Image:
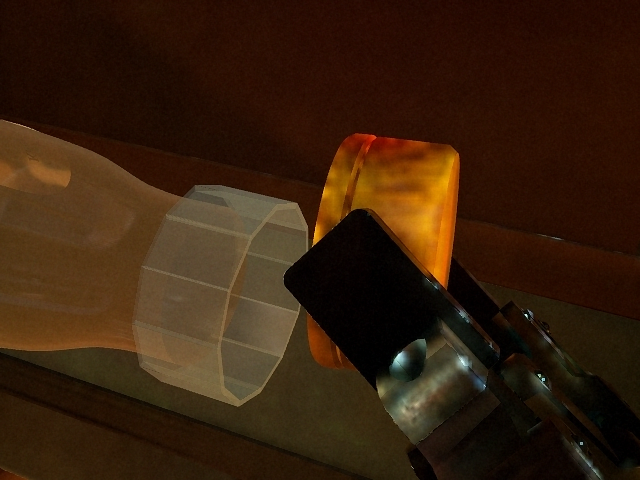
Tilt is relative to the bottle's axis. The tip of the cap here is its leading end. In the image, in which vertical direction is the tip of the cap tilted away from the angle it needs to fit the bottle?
Down

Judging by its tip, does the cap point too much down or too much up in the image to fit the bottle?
down

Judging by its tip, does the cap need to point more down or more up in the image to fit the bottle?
up

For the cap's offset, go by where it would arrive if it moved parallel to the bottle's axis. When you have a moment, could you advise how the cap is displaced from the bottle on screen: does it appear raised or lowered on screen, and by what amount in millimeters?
Raised, 16 mm

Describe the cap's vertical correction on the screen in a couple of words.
Move it down

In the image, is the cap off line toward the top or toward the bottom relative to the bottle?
Toward the top

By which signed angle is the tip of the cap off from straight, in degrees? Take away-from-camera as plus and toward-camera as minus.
-5.3°

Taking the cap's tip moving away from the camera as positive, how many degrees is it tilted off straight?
-5.3°
